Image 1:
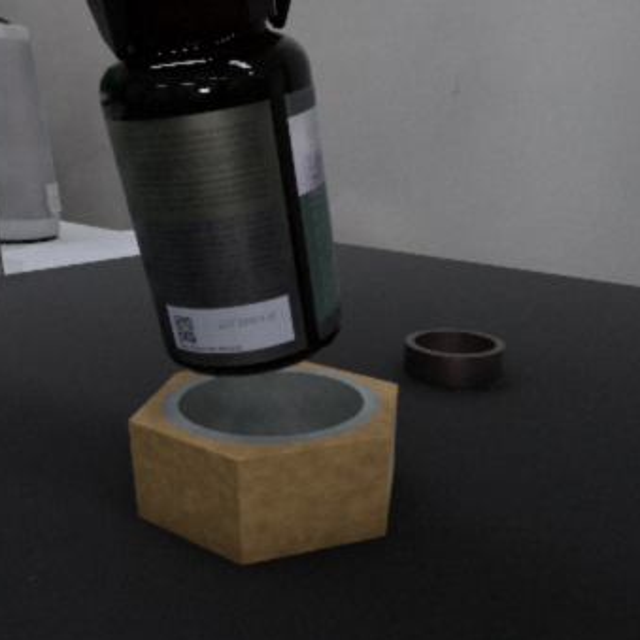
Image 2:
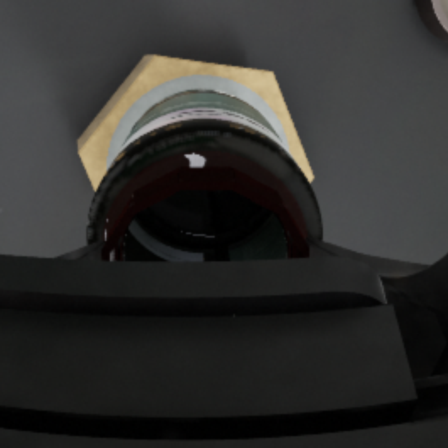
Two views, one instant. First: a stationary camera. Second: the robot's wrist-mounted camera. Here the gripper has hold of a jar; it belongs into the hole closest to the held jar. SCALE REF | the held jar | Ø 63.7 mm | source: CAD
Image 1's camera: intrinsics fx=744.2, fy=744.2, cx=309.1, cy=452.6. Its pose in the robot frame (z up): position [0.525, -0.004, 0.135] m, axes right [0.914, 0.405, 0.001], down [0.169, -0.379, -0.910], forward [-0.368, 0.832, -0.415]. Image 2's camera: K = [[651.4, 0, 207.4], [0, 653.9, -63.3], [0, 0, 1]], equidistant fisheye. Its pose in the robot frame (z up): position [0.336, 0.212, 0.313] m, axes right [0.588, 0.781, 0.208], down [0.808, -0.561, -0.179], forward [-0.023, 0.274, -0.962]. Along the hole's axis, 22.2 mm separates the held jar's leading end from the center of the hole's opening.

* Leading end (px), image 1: (256, 340)
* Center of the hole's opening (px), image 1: (271, 400)
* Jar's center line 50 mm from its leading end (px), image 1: (229, 200)
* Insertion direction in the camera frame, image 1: [0.00, 0.91, 0.42]
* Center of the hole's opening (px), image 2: (200, 167)
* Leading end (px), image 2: (202, 168)
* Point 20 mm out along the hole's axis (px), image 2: (210, 176)
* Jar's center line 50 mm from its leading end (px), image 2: (203, 203)
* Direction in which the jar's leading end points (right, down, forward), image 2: [-0.01, 0.12, 0.99]
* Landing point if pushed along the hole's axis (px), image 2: (192, 160)
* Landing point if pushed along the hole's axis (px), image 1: (258, 398)
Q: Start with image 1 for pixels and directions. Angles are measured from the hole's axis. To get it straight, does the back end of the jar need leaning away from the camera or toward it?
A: Away from the camera
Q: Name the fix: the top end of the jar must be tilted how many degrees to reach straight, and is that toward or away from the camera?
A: 8 degrees away from the camera
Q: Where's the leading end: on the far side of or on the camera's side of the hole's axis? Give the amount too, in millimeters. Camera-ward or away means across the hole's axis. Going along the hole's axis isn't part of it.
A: Far side, 1.6 mm
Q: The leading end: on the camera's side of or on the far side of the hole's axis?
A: Far side
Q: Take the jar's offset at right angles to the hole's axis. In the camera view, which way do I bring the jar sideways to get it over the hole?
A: To the right
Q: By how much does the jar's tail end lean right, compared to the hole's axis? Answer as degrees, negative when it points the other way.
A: -9
